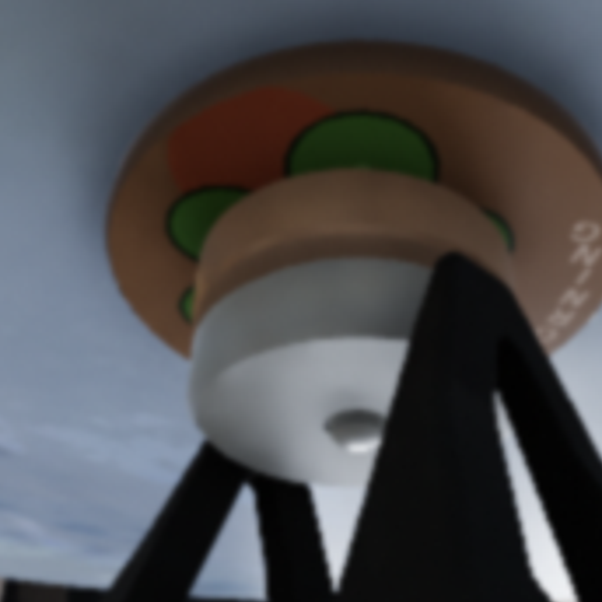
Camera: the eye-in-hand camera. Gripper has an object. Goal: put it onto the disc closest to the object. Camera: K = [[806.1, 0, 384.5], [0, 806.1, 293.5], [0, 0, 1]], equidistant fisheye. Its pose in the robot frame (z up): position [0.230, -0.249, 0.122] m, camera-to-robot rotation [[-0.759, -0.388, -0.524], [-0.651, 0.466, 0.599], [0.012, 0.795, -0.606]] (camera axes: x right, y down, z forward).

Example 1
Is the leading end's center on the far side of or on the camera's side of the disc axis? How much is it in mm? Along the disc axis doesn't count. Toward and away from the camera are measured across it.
2 mm to the far side
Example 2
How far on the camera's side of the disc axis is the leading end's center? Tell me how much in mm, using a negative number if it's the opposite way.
-2
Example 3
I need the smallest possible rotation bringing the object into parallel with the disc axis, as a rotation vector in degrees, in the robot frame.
[0, 1, 0]
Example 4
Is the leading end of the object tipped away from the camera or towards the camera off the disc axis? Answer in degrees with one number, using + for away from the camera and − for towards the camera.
-1
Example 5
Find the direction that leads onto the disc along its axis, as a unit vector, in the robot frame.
[0.00, 0.00, -1.00]
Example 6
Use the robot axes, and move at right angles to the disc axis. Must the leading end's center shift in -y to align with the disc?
yes
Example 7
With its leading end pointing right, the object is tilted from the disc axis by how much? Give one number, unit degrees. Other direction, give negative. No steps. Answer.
-1
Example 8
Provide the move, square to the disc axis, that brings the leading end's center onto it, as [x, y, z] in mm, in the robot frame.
[1.8, -1.7, 0.0]
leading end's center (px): (356, 349)
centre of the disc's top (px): (354, 338)
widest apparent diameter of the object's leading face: 307 px
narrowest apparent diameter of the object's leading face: 168 px
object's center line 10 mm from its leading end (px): (357, 399)
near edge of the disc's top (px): (356, 227)
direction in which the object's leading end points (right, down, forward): [-0.03, -0.80, 0.59]
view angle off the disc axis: 56 degrees
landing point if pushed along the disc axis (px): (356, 346)
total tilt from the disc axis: 1 degree
